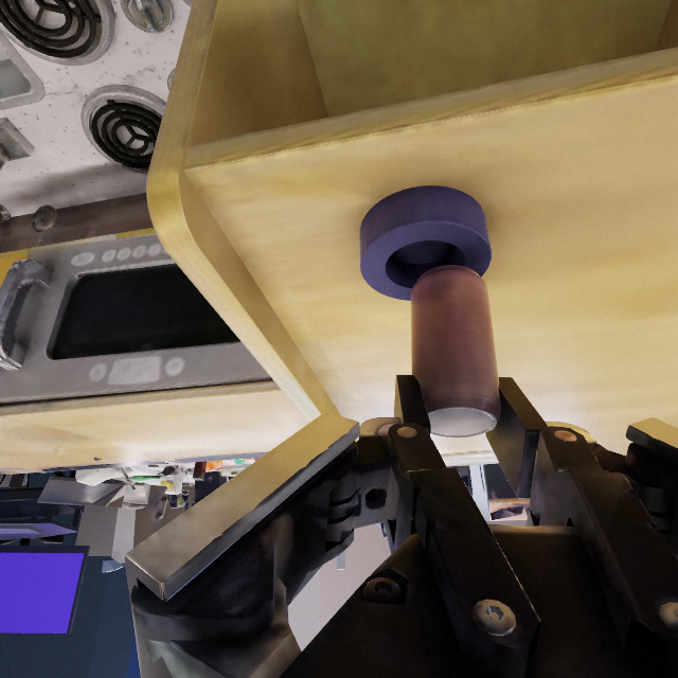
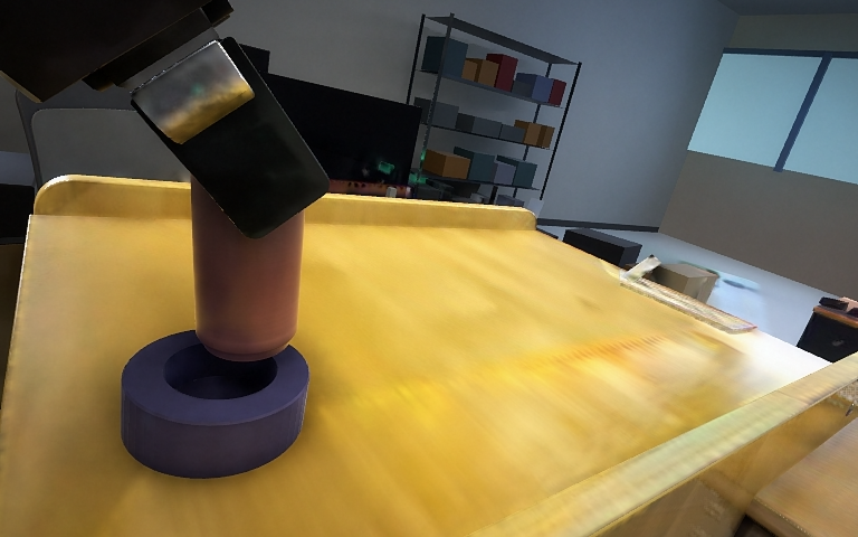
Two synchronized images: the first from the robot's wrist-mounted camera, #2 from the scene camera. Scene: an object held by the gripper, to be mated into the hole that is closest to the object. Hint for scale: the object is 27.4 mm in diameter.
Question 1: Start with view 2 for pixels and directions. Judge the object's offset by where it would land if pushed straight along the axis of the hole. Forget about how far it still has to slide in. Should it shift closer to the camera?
Yes
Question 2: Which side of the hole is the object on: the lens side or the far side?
the far side
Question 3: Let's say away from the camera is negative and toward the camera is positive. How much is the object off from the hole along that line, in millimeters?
-9.6 mm
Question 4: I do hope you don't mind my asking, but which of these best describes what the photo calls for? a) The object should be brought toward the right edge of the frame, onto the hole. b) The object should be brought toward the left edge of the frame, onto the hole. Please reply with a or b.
b
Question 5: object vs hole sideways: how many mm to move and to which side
5.8 mm, left
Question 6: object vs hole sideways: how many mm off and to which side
5.8 mm, right
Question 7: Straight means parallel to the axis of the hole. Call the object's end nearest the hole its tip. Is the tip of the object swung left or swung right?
It's swung right.
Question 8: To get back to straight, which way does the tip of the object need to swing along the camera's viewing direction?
Toward the camera
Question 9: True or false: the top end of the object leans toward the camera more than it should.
True
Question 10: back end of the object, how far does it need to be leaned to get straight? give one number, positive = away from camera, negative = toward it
+4°
